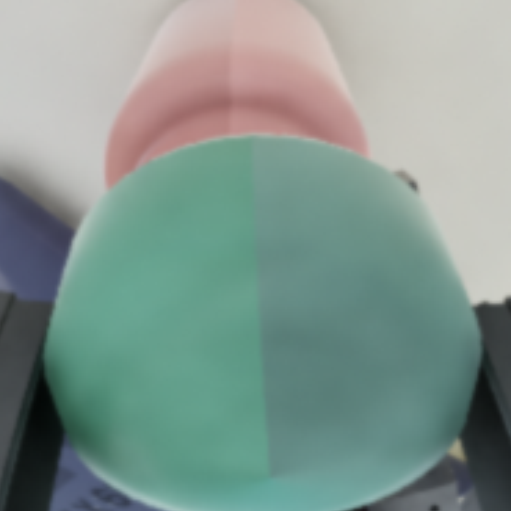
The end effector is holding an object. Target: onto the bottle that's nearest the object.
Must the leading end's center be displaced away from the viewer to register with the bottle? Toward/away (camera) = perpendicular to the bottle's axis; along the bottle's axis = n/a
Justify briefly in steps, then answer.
Leading end at [259, 292], bottle at [235, 230]
Gap along the axis ≈ 32.8 mm
Pushed straight on, it lands at [256, 200]
Its miss has a component of 29.0 px toward the viewer
Scale that way ≈ 3.35 px/mm
Offset = 29.0 / 3.35 = 8.7 mm
Final answer: Yes
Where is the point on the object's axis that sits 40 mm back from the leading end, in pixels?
[270, 472]
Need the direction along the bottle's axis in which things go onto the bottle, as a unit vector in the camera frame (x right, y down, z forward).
[-0.09, -0.48, 0.87]
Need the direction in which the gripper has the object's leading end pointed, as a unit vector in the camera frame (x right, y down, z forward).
[-0.10, -0.49, 0.87]
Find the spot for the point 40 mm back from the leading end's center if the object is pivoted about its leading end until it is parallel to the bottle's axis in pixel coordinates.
[269, 472]
